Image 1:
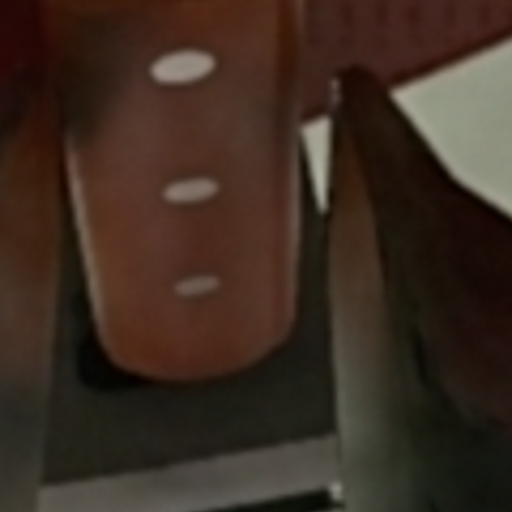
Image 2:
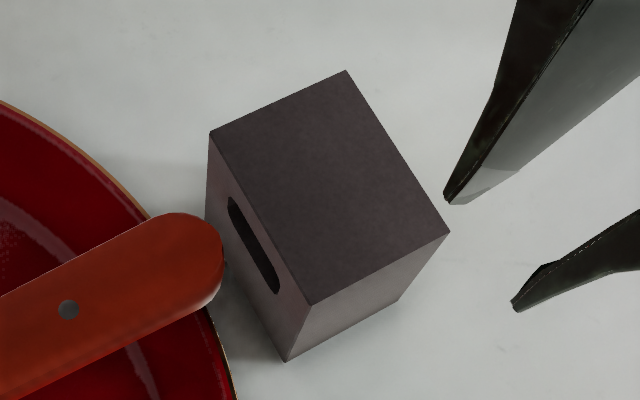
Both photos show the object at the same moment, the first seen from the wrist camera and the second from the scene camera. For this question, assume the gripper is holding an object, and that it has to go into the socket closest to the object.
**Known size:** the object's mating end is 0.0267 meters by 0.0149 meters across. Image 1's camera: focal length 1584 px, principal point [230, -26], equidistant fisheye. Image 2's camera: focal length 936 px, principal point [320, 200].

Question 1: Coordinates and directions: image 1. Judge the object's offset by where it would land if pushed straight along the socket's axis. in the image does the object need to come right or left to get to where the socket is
left
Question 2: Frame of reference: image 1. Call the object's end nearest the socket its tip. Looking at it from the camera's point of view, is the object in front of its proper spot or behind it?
front
